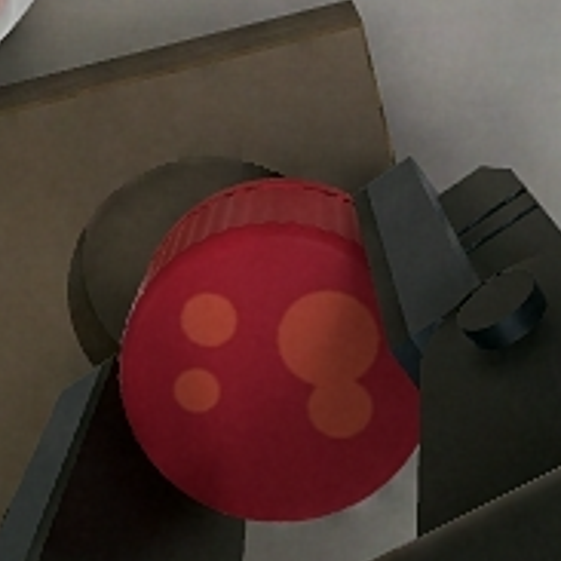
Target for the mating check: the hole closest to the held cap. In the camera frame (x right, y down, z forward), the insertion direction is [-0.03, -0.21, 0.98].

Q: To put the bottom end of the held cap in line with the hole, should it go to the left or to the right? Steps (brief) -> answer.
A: Leading end at (283, 314), hole at (211, 295)
Gap along the axis ≈ 9.6 mm
Pushed straight in, it lands at (283, 277)
Its miss has a component of 69.8 px to the right
Scale that way ≈ 8.86 px/mm
Offset = 69.8 / 8.86 = 7.9 mm
So: Left
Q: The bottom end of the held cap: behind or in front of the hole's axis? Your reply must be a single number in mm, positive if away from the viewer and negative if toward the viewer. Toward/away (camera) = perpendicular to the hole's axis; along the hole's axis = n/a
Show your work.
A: Leading end at (283, 314), hole at (211, 295)
Gap along the axis ≈ 9.6 mm
Pushed straight in, it lands at (283, 277)
Its miss has a component of 22.0 px toward the viewer
Scale that way ≈ 8.28 px/mm
Offset = 22.0 / 8.28 = 2.7 mm
So: -2.7
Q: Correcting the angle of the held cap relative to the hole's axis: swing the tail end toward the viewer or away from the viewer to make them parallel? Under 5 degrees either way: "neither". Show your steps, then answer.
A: If it were straight, the held cap would be seen about 25° from end-on
It's seen about 22° from end-on
Its tail end leans 25 - 22 = 3° toward the viewer, so its leading end points away from the viewer
So: neither
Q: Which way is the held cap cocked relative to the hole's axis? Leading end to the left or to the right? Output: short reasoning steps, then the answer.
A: Leading end at (283, 314)
10 mm back along its center line: (278, 355)
If it were straight, that would be at (284, 360)
The difference has a component of 6.0 px to the left
At about 10.6 px/mm, that's 6.0 / 10.6 = 0.6 mm
Its tail end leans asin(0.6 / 10) = 3° that way, so its leading end points to the right
So: Right
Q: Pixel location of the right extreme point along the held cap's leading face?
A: (424, 326)
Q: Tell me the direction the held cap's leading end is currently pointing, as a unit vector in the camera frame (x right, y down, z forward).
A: [0.03, -0.16, 0.99]
